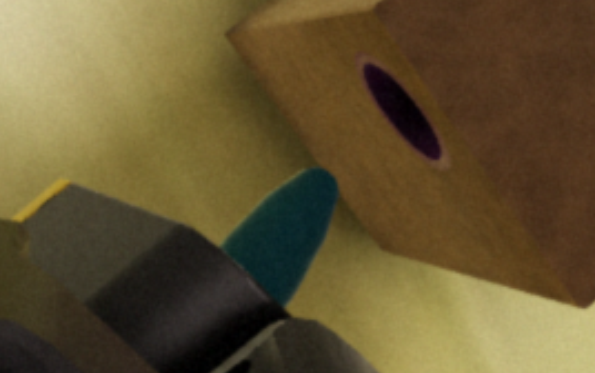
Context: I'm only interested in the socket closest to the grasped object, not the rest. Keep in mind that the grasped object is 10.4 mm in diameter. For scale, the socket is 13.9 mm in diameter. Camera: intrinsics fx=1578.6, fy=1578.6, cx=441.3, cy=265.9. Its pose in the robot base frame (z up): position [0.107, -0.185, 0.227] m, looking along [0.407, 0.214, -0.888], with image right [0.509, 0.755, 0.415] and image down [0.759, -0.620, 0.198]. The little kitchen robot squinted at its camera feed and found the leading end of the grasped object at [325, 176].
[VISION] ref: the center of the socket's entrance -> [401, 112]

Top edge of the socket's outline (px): [364, 64]
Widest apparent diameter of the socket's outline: 120 px
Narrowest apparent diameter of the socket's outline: 30 px
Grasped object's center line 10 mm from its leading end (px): [276, 242]
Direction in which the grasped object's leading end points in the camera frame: [0.52, -0.77, 0.38]
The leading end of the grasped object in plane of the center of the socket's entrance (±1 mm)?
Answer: No
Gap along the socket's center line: 12 mm
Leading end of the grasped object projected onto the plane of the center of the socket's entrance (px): [403, 114]
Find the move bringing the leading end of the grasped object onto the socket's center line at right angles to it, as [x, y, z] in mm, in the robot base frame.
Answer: [-0.3, 0.0, -0.2]
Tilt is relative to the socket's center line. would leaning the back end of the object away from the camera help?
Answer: yes
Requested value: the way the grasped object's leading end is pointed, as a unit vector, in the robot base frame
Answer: [-0.16, 0.95, -0.28]
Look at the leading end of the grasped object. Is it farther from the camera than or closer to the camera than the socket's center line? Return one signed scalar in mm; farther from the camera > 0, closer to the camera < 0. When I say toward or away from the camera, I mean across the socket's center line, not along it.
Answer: 0
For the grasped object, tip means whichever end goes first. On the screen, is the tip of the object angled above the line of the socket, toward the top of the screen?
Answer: Yes
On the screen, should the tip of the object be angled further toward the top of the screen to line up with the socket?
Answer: No
